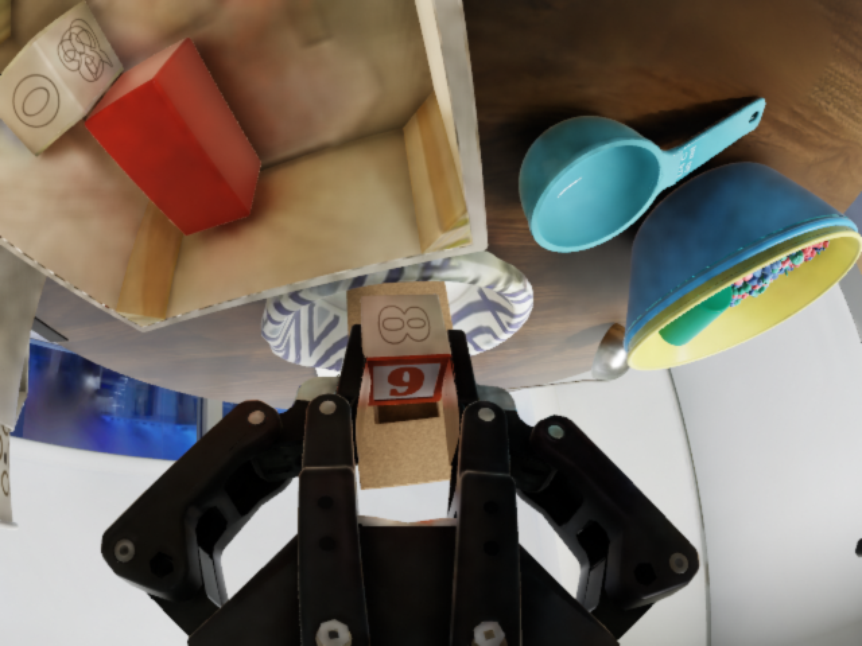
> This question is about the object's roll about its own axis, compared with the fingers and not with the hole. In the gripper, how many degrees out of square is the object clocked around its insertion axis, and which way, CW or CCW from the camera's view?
7.9° CCW
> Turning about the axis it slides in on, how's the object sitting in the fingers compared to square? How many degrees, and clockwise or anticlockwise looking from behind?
7.9 degrees anticlockwise
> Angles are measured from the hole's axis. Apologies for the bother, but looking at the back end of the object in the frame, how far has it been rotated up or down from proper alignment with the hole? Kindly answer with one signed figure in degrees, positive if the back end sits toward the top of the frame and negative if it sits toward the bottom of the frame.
+18.0°
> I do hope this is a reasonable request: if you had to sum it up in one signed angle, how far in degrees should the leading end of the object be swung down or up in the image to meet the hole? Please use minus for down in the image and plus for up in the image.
+18.0°
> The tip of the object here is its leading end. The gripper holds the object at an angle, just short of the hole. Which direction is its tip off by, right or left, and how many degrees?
Left, 6.6 degrees
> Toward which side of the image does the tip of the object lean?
Left
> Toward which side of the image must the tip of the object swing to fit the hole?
Right
